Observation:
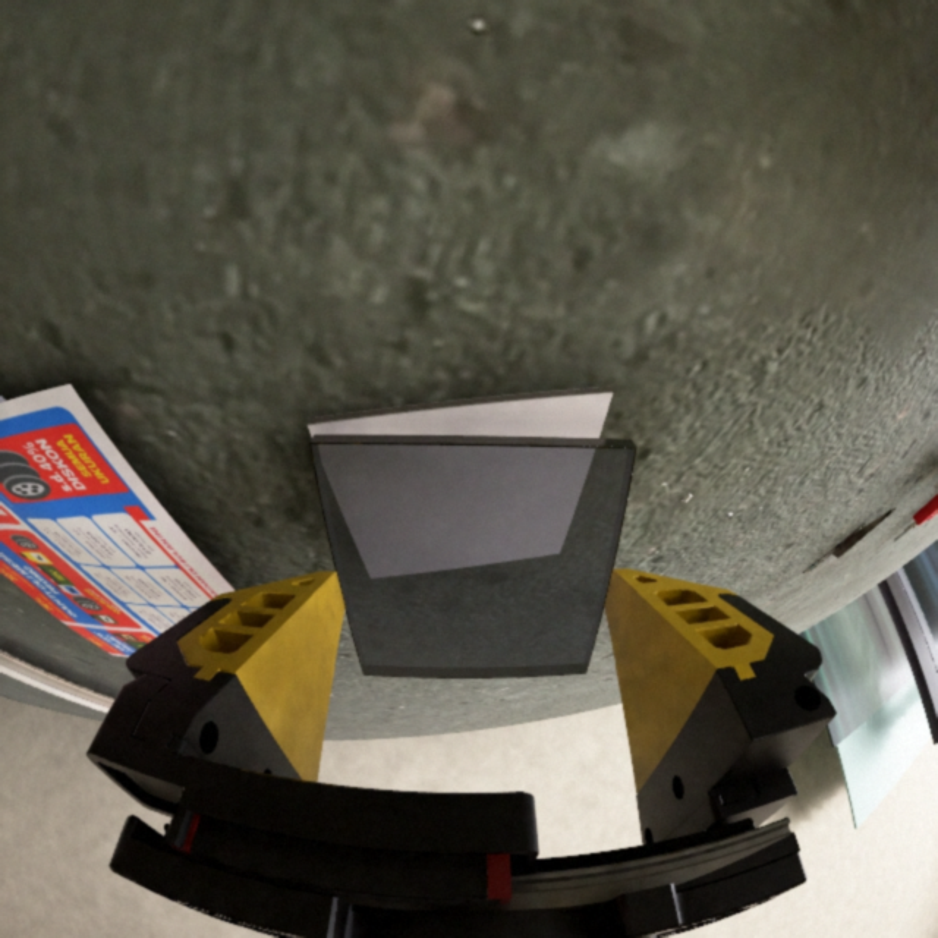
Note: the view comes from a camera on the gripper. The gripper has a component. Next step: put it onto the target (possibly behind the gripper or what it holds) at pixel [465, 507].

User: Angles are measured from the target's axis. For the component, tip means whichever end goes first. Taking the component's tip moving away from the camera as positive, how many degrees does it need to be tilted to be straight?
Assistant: -24°
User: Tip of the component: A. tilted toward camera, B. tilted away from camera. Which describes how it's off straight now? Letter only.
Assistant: B
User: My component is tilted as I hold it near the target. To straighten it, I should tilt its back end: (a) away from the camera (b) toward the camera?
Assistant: a
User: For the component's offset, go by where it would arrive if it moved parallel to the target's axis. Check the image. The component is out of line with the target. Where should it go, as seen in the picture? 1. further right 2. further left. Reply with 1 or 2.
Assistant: 1
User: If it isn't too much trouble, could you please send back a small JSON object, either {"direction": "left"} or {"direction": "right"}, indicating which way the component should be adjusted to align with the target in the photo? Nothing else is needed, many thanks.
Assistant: {"direction": "right"}
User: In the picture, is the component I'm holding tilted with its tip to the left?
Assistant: No
